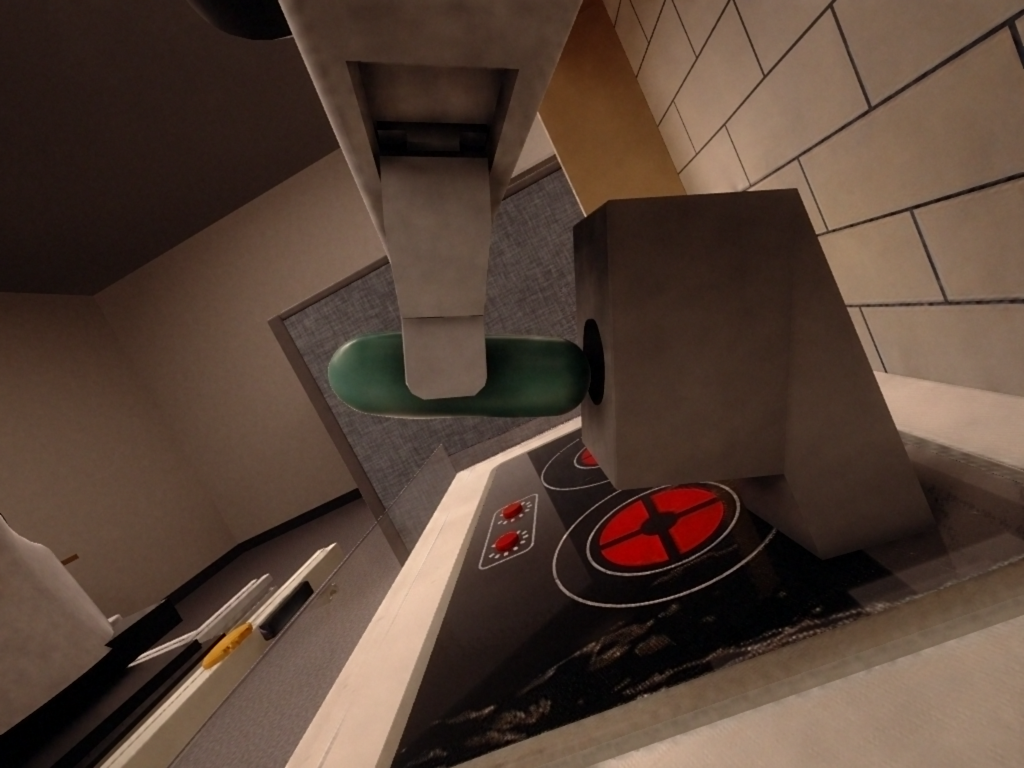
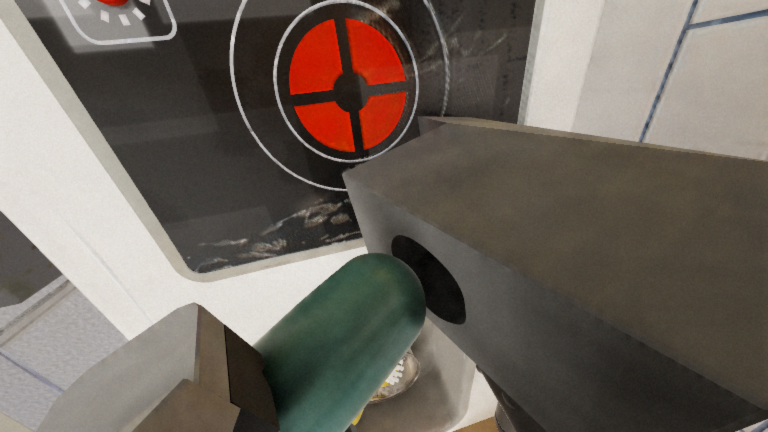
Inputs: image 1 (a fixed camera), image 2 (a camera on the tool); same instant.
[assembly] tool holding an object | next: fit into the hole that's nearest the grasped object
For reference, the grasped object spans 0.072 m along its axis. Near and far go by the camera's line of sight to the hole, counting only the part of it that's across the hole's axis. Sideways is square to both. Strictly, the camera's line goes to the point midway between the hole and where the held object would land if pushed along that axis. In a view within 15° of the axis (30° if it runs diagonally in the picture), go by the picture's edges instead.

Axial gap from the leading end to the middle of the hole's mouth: 0.1 cm
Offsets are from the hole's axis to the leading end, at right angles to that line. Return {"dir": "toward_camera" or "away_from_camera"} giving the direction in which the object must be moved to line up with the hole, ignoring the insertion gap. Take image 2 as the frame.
{"dir": "toward_camera"}
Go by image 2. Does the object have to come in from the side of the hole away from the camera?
Yes
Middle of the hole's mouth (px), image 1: (593, 360)
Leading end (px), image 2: (407, 269)
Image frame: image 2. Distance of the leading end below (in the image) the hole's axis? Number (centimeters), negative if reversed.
-0.5
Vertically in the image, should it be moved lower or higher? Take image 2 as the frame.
Lower
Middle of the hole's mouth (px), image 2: (424, 280)
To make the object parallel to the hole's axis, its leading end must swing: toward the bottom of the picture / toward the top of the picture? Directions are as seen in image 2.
Down
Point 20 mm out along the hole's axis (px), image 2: (357, 336)
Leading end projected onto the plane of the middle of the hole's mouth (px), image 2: (411, 267)
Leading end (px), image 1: (588, 376)
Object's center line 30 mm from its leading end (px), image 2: (311, 370)
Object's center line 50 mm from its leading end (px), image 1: (413, 374)
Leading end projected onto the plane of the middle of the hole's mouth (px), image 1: (592, 376)
